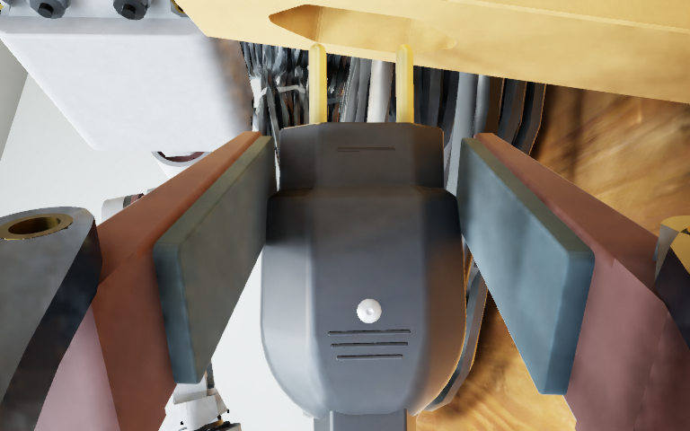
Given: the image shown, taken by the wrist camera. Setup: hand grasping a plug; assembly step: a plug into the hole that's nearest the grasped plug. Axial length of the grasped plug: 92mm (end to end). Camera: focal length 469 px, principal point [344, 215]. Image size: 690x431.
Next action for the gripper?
Swing the plug's tail end 9.2° to the left, pivoting on its leading end. Then slide it straight in.
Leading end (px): [361, 45]
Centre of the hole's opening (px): [361, 31]
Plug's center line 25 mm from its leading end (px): [362, 159]
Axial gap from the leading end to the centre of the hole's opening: 3.0 mm
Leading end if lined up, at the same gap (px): [359, 45]
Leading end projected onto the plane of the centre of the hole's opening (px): [363, 31]
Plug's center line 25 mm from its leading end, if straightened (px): [343, 158]
